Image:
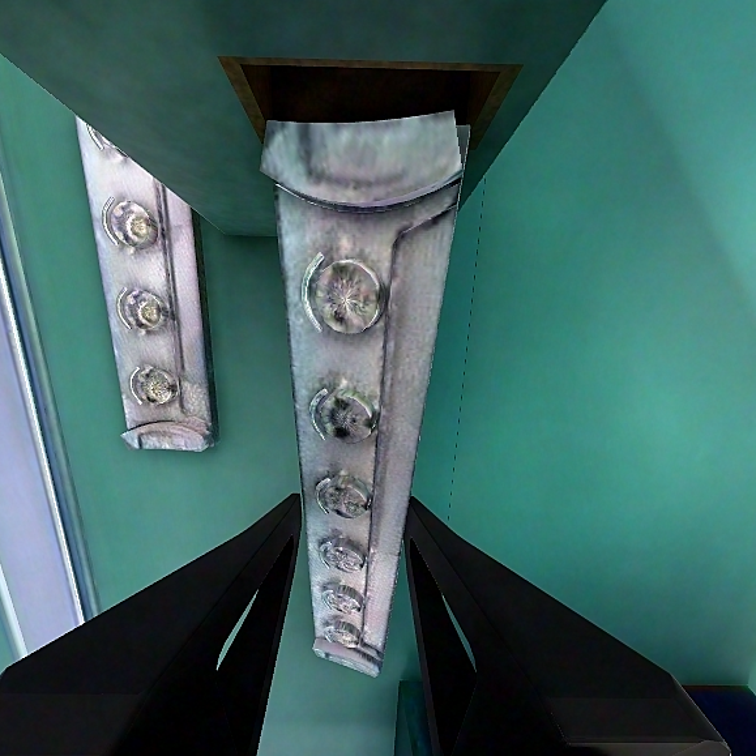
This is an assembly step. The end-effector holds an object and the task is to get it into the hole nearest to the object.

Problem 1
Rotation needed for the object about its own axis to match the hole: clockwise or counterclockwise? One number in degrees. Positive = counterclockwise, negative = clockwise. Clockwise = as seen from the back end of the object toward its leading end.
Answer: -15

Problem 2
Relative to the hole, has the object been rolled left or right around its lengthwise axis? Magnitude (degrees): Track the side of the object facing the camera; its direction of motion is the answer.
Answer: 15° left

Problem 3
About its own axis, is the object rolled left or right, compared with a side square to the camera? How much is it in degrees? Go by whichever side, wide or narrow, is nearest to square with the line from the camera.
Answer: 16° left

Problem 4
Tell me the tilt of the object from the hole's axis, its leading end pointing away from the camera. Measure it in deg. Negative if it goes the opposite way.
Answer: -17

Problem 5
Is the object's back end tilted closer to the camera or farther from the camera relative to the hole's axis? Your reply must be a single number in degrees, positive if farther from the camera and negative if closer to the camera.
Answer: 17

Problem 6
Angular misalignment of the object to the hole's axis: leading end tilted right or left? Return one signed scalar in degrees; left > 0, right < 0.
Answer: 0

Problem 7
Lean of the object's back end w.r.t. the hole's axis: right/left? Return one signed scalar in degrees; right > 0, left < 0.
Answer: 0

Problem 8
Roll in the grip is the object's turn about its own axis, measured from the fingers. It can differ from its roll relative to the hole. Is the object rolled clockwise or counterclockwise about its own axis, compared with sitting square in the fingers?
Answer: counterclockwise

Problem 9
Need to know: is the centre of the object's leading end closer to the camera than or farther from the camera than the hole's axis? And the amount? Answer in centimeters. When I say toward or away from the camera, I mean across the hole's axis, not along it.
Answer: 0.37 cm closer

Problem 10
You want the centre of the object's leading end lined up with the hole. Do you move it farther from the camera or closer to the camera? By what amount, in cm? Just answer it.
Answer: 0.37 cm farther

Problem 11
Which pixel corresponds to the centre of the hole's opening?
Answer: (369, 111)

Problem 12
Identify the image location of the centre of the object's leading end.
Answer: (364, 128)

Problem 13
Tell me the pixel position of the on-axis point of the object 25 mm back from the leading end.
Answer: (360, 275)

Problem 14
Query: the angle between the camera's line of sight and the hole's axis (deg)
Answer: 58

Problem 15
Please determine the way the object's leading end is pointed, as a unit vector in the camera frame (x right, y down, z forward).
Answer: [0.03, -0.86, -0.51]

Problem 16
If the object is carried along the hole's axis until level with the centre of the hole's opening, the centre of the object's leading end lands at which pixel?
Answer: (365, 95)

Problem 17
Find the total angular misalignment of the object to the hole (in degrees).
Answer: 17
